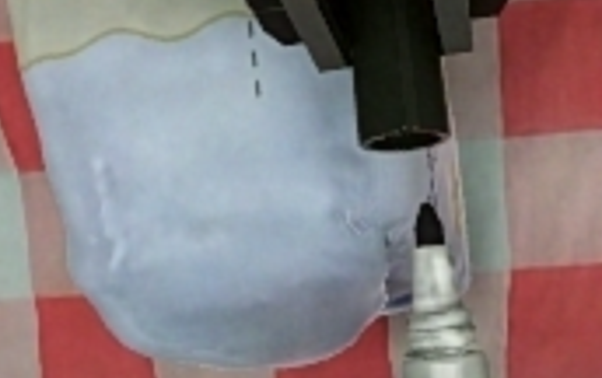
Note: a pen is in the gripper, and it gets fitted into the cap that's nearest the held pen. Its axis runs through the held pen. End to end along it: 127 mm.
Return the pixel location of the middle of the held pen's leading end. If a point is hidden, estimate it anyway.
(425, 202)
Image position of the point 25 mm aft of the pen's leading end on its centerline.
(442, 347)
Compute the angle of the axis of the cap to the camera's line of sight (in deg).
79 degrees
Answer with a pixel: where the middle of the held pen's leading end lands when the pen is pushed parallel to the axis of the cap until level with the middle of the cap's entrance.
(418, 136)
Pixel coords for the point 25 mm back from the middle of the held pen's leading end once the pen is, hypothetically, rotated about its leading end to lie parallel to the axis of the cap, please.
(441, 347)
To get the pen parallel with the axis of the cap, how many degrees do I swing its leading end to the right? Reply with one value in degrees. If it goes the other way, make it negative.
0
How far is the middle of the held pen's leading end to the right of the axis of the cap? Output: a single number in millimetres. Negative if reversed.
2.4
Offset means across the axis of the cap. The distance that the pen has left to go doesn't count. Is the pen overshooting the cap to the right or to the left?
right
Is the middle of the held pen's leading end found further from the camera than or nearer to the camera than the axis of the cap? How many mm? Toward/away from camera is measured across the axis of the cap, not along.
Unclear from this view: probably between 12.0 mm nearer and 1.0 mm further. A closer look or another angle would help.
